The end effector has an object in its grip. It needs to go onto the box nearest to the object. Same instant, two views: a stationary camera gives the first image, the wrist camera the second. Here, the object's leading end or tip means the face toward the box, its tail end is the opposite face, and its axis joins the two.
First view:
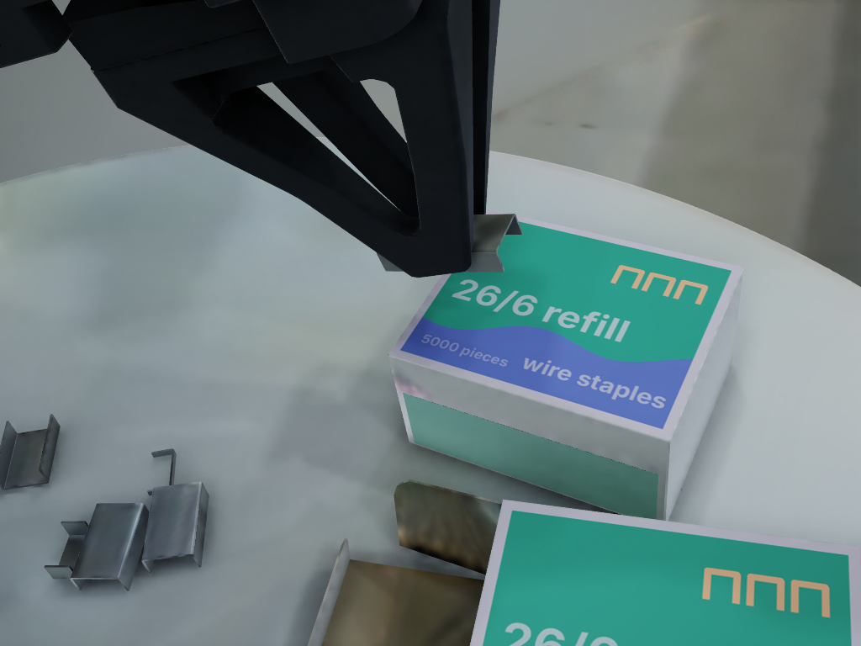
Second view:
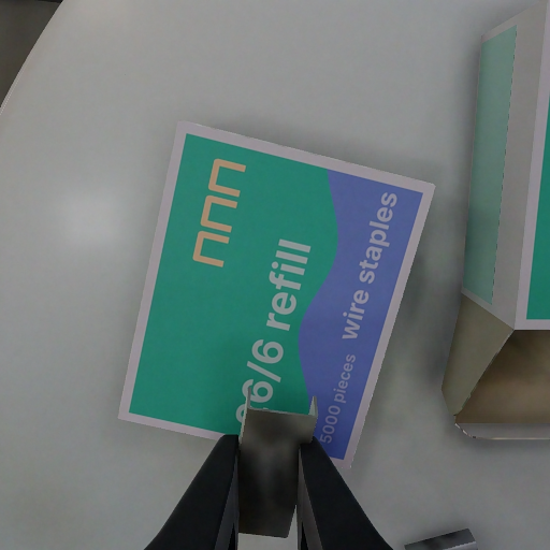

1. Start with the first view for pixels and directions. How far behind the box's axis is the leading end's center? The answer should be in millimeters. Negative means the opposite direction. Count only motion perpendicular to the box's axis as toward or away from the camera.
6
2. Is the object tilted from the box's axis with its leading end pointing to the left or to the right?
right
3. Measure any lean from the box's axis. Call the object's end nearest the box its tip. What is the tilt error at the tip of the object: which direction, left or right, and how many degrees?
Right, 13°
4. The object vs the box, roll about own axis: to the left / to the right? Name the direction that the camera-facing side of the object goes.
right
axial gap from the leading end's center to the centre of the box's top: 16 mm
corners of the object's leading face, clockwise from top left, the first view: [406, 234], [522, 232], [504, 272], [385, 271]
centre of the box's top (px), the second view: [270, 307]
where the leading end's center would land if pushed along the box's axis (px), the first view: [460, 301]
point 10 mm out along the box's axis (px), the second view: [270, 321]
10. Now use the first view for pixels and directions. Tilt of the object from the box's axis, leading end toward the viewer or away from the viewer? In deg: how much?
toward, 4°
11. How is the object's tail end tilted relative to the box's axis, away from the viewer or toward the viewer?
away
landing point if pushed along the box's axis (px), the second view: [269, 416]
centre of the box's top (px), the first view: [566, 310]
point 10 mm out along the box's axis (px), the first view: [565, 278]
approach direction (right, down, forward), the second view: [-0.01, -0.21, 0.98]
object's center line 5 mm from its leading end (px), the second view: [269, 474]
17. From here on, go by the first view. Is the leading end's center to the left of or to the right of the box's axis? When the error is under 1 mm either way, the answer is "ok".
left
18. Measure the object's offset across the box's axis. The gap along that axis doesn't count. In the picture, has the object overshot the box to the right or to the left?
It has overshot to the left.
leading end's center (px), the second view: [269, 454]
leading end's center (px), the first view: [453, 252]
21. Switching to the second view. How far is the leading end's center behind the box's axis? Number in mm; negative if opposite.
25
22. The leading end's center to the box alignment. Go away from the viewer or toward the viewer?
toward
